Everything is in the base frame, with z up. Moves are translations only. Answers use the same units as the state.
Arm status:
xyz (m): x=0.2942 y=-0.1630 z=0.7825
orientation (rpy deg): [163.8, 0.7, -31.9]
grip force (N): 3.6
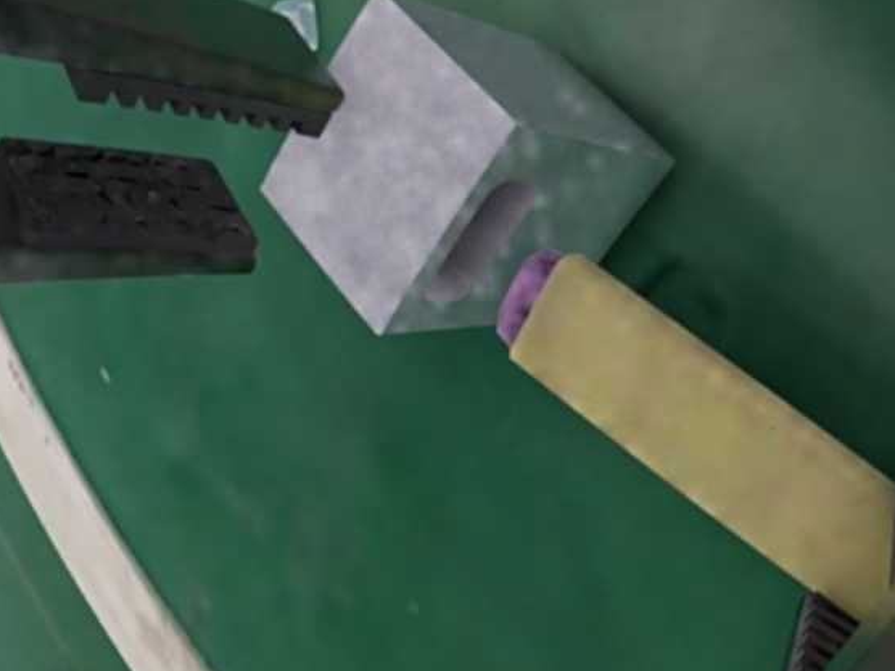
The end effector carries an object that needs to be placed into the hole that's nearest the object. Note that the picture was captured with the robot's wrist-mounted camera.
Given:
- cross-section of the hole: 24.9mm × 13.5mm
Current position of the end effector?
x=0.2942 y=-0.1630 z=0.7825
